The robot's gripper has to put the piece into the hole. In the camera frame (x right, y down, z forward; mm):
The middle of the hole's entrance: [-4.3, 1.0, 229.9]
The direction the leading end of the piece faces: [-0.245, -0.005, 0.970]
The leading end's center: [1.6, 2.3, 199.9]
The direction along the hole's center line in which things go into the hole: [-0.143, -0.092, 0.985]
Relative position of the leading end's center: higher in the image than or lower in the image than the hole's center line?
higher
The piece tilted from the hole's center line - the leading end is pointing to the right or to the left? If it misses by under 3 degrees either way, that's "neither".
left
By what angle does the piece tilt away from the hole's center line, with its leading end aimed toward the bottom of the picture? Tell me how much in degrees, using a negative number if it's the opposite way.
5
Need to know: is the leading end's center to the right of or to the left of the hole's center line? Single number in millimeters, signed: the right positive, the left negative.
2
